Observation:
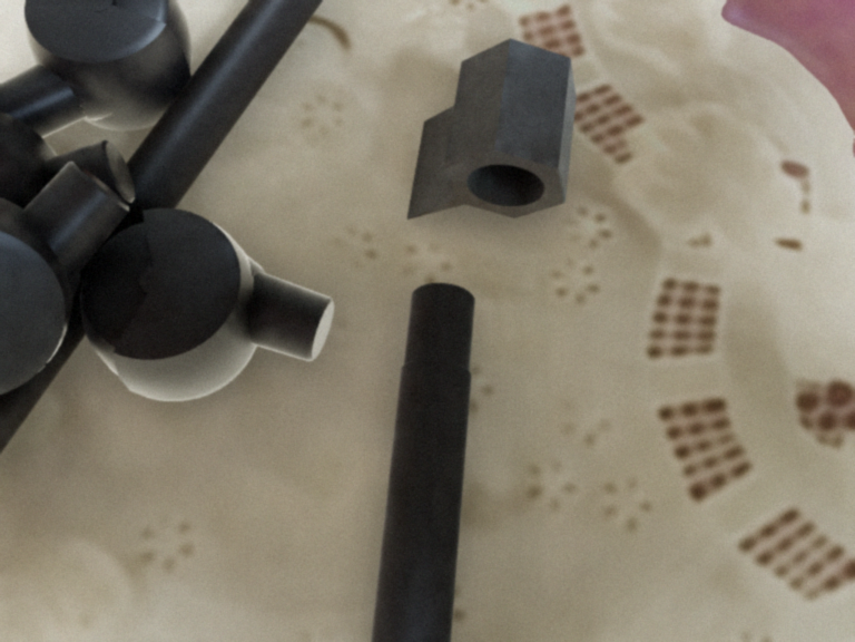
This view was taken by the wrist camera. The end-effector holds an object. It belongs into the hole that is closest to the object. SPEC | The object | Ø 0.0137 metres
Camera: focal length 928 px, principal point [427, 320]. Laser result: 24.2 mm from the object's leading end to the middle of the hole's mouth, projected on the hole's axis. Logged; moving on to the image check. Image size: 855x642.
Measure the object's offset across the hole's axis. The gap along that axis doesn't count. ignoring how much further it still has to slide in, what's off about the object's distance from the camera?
it's too far
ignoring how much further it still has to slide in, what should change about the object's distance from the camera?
make it closer
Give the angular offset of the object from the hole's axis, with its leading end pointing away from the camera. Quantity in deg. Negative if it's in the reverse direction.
1
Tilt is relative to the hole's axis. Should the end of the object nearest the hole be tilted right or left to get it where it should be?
right
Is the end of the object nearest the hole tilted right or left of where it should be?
left
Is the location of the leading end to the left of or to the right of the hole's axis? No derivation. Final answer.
left
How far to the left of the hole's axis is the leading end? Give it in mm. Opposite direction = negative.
9.2
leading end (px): [443, 295]
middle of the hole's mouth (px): [505, 186]
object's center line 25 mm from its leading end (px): [432, 414]
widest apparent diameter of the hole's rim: 78 px
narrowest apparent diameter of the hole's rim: 41 px
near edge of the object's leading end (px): [444, 281]
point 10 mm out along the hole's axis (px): [499, 228]
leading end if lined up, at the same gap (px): [491, 292]
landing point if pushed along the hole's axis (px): [459, 191]
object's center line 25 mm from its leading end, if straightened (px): [424, 414]
